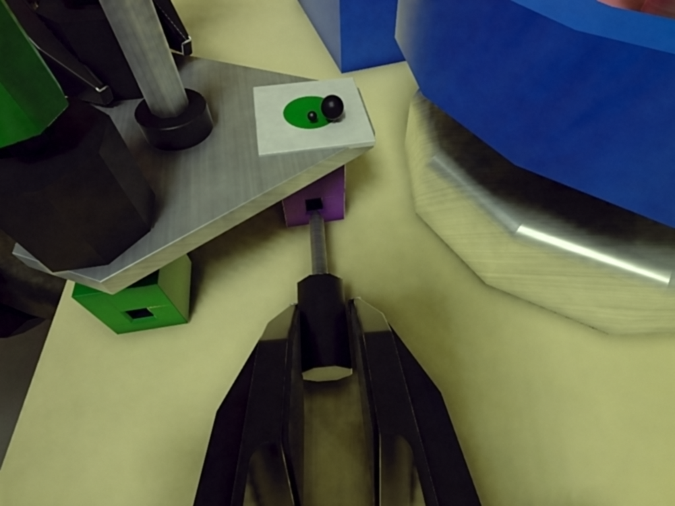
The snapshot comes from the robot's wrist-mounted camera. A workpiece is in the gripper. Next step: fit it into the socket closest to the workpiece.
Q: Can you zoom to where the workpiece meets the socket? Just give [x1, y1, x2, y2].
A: [260, 200, 380, 320]
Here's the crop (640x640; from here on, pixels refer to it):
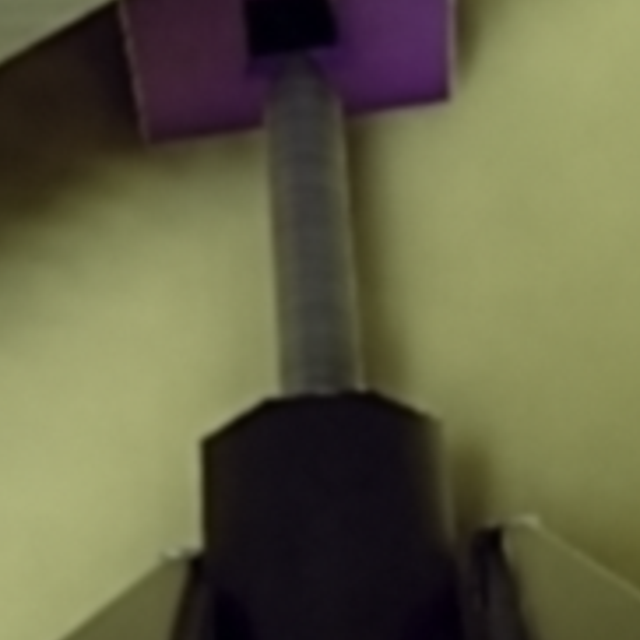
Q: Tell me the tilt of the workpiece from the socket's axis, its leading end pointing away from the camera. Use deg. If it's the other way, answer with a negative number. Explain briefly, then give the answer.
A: If it were straight, the workpiece would be seen about 49° from end-on
It's seen about 51° from end-on
Its tail end leans 51 - 49 = 2° further from the camera, so its leading end points nearer to the camera
Answer: -2
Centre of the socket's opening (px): (292, 28)
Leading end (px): (298, 58)
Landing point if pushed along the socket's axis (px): (293, 26)
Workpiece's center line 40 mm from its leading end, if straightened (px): (396, 600)
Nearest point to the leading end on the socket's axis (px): (298, 60)
